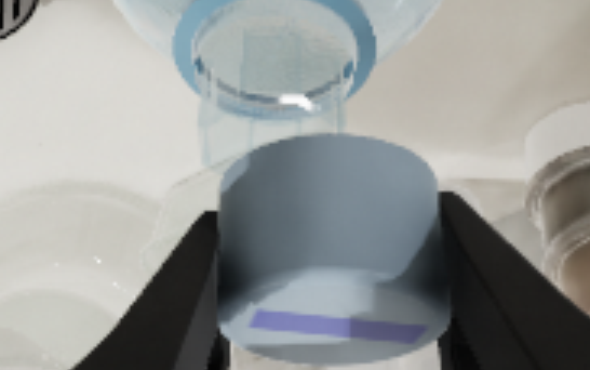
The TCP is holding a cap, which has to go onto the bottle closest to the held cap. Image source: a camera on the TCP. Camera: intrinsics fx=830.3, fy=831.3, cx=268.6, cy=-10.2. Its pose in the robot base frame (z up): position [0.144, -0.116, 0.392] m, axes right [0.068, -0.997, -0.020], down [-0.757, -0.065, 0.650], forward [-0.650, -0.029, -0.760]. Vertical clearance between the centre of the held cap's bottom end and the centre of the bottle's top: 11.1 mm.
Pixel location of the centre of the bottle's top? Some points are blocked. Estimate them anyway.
(272, 146)
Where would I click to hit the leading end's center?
(327, 194)
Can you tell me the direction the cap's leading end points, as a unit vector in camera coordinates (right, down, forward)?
[0.01, -0.73, 0.68]
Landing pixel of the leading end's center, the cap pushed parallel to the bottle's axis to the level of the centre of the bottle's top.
(325, 128)
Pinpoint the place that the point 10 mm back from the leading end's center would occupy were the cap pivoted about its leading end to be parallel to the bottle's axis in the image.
(330, 263)
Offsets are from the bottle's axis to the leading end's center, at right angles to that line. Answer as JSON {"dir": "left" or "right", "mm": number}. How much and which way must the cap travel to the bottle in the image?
{"dir": "left", "mm": 7.5}
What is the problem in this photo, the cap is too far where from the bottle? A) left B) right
B
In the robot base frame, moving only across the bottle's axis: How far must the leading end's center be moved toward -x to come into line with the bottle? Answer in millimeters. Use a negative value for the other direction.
4.6
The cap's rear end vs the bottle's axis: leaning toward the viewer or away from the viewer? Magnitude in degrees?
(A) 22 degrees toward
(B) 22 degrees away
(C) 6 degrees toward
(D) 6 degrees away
D
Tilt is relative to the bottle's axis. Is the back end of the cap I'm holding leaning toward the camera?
No.
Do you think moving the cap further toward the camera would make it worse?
Yes
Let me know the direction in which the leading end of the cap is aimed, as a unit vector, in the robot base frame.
[0.11, 0.02, -0.99]
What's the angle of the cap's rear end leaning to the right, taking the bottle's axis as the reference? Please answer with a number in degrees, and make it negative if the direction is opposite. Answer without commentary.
0
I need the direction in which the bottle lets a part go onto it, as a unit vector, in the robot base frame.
[0.00, 0.00, -1.00]
